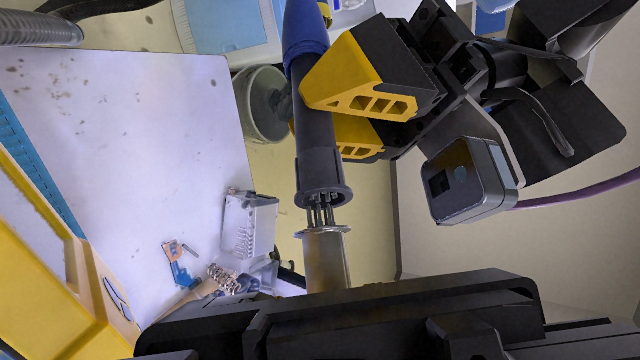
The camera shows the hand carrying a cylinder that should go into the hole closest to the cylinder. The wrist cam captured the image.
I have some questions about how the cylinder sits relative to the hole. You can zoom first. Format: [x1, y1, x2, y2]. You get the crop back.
[220, 160, 380, 320]
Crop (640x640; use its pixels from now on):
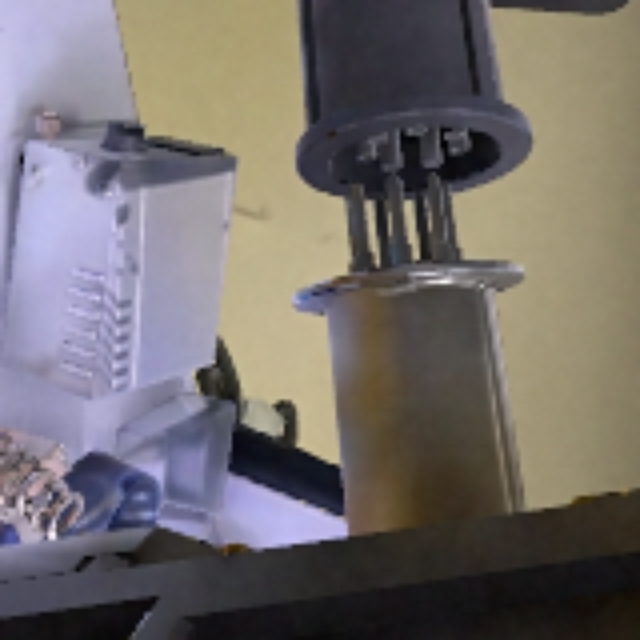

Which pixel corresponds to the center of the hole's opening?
[415, 161]

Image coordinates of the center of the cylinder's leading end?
[396, 185]

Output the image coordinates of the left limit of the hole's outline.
[331, 170]

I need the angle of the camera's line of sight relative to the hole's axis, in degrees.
69°

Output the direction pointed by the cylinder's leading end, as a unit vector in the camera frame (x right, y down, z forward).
[-0.12, -0.94, 0.33]

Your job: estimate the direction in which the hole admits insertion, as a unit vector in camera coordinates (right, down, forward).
[-0.10, -0.90, 0.43]

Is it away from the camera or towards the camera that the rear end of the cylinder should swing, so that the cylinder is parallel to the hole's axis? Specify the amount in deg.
Towards, 6°

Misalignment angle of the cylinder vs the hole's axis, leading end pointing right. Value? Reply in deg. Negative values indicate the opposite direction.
-1

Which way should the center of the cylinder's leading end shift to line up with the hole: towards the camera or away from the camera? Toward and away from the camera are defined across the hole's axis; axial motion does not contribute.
Towards

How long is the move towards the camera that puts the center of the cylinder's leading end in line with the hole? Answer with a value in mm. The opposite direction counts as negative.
+4
